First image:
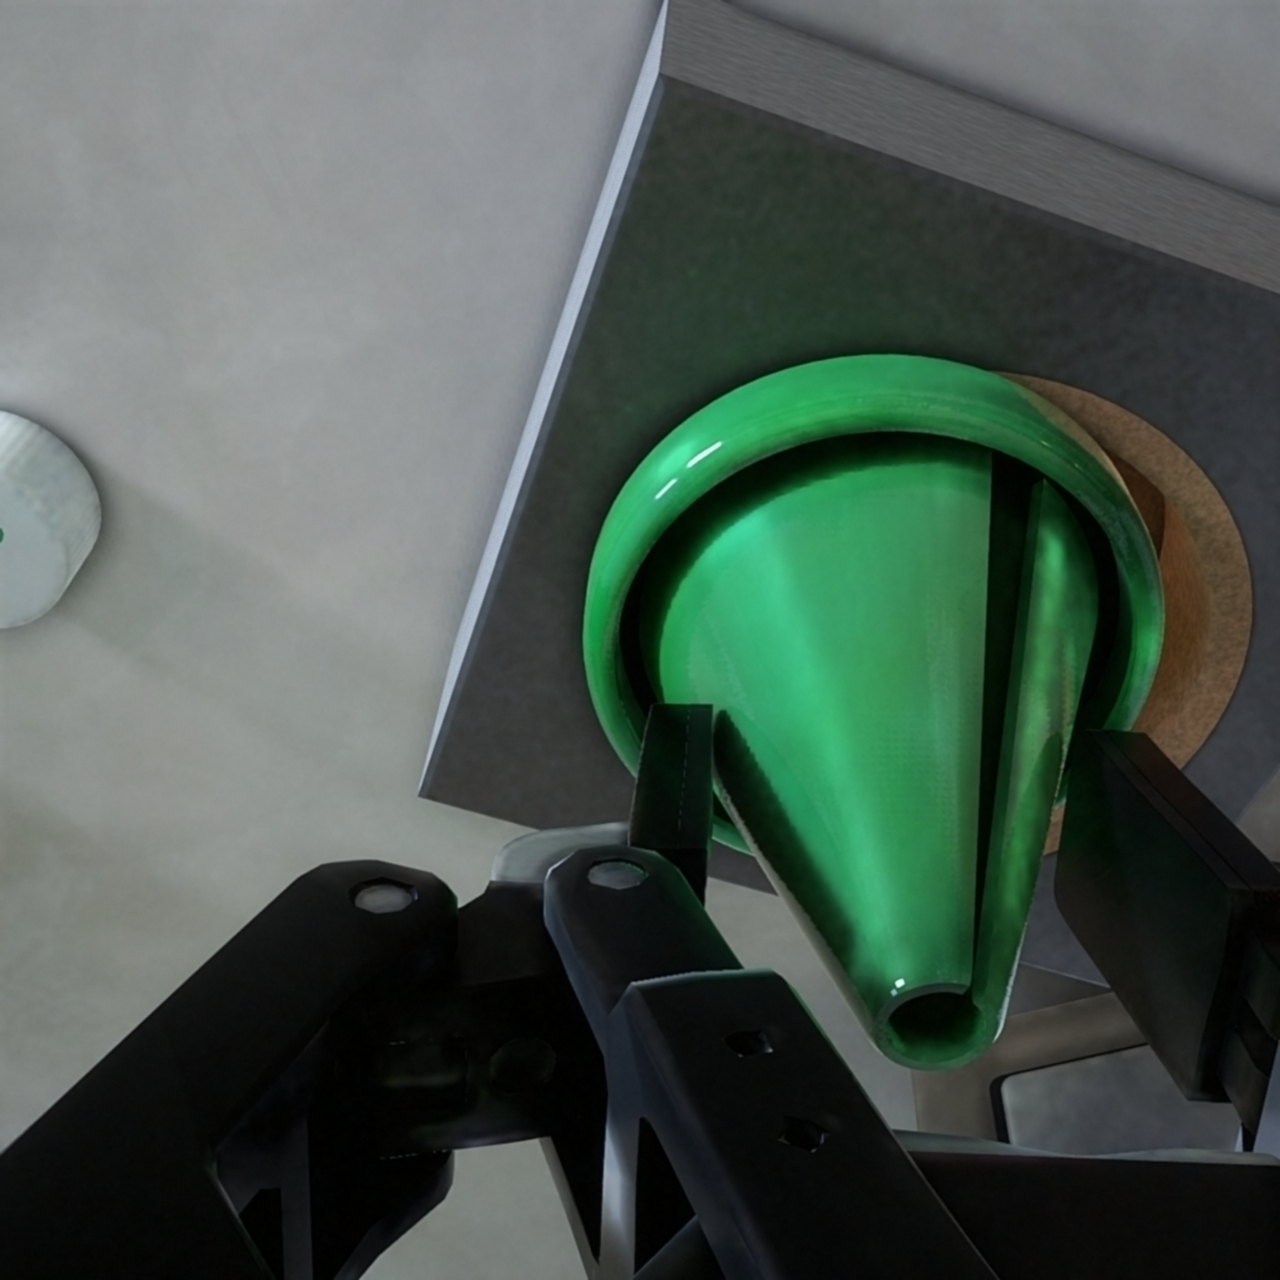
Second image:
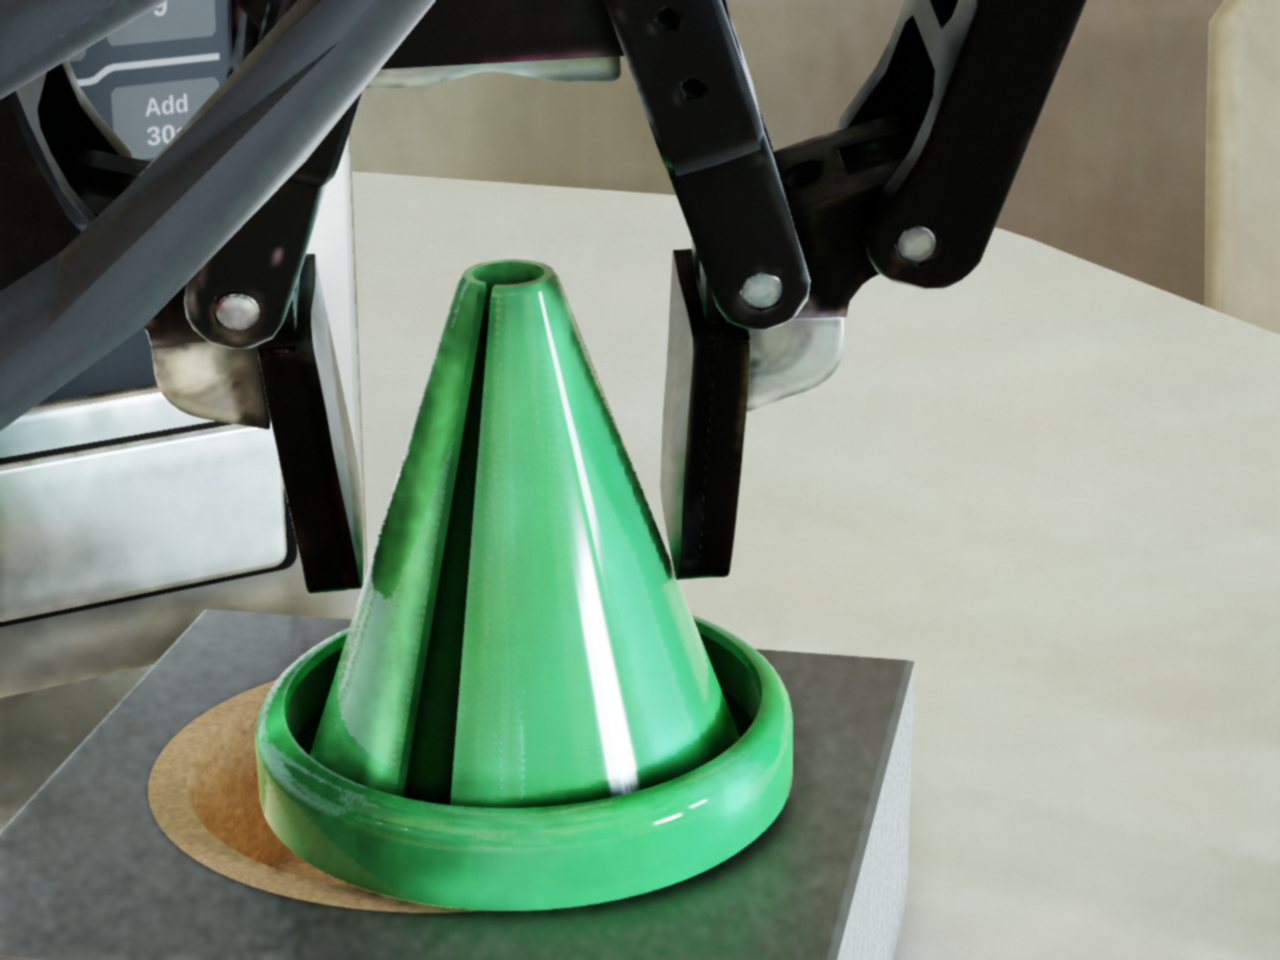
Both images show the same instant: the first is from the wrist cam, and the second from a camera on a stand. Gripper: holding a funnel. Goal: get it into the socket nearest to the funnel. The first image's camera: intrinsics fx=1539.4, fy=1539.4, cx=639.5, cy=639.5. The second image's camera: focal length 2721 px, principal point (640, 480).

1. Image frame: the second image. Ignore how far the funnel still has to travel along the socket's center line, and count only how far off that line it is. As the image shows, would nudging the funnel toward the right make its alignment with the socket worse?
Yes
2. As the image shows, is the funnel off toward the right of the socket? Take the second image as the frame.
Yes
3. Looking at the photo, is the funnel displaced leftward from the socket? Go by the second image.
No
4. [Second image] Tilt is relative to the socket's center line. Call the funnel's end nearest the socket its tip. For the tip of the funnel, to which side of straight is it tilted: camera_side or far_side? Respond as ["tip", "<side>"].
["tip", "far_side"]
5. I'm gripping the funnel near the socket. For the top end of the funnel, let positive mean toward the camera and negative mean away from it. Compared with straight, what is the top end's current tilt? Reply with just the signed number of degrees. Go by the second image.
3
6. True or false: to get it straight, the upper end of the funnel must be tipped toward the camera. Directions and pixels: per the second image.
False
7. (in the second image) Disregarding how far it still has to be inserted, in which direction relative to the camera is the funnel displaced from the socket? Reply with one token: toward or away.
toward
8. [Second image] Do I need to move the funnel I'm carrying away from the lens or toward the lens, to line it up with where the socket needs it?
I need to move it away from the lens.
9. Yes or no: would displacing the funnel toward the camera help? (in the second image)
No
